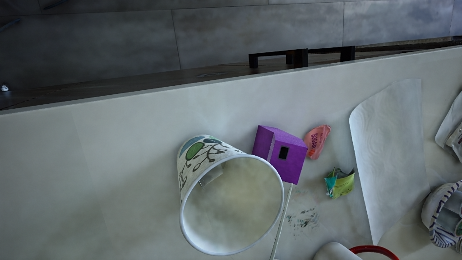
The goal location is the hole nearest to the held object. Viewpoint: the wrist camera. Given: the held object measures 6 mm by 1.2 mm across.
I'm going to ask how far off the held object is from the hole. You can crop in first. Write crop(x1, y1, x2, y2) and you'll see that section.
crop(240, 120, 340, 220)
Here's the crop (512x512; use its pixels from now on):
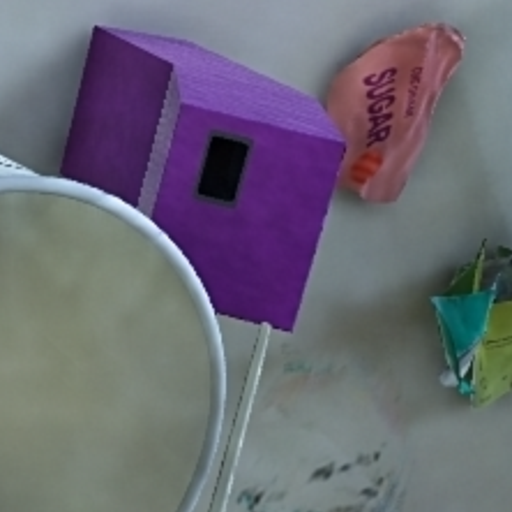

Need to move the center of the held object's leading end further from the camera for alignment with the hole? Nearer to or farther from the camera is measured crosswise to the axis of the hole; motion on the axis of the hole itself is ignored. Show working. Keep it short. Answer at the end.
Leading end at (262, 339), hole at (222, 169)
Gap along the axis ≈ 79.0 mm
Pushed straight in, it lands at (219, 176)
Its miss has a component of 6.2 px further from the camera
Scale that way ≈ 5.07 px/mm
Offset = 6.2 / 5.07 = 1.2 mm
Final answer: No

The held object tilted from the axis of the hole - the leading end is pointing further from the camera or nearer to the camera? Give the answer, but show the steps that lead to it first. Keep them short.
Leading end at (262, 339)
30 mm back along its center line: (236, 438)
If it were straight, that would be at (292, 451)
The difference has a component of 21.4 px nearer to the camera
At about 8.81 px/mm, that's 21.4 / 8.81 = 2.4 mm
Its back end leans asin(2.4 / 30) = 5° that way, so its leading end points further from the camera
Final answer: Further

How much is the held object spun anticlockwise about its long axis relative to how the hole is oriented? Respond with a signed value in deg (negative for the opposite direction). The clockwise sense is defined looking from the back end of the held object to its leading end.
4

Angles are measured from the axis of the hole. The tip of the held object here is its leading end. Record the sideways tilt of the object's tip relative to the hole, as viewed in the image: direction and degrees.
Right, 10°

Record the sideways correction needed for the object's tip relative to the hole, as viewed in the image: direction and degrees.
Left, 10°

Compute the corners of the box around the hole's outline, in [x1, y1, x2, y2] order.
[196, 135, 249, 202]

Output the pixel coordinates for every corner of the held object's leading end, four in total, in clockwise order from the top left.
(262, 317), (271, 320), (263, 361), (253, 358)

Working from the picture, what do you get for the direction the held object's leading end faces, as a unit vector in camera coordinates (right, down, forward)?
[0.33, -0.14, 0.93]

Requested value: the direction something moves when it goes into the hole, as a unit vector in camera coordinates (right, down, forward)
[0.14, -0.17, 0.98]
